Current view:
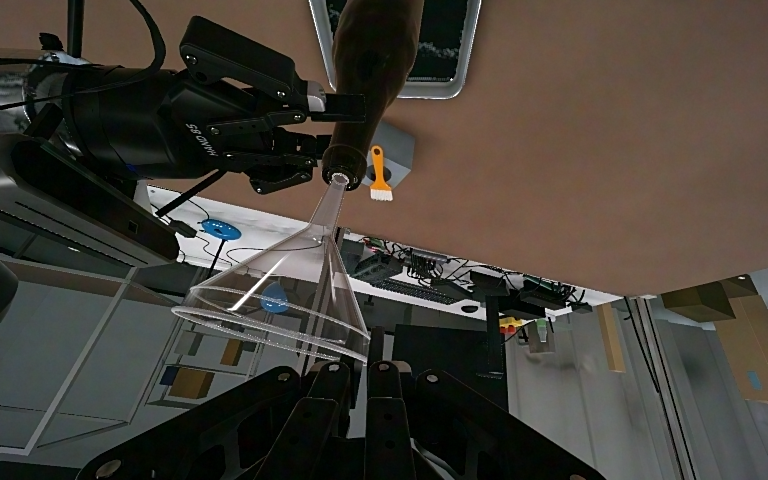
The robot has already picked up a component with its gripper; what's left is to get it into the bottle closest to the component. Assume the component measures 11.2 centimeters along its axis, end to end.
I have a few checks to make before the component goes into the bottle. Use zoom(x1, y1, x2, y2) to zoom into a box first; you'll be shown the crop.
zoom(290, 130, 390, 230)
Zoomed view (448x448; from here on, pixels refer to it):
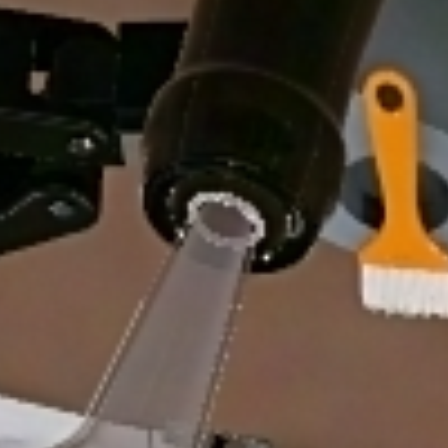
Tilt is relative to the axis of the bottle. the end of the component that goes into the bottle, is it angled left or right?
right
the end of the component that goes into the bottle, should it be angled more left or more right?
left
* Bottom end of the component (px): (227, 216)
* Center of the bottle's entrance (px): (228, 220)
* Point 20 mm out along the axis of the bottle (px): (200, 323)
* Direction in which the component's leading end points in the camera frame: [0.22, -0.86, 0.46]
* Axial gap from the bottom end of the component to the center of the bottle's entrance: 1.7 mm
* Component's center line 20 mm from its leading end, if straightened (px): (199, 322)
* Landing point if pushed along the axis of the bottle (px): (229, 208)
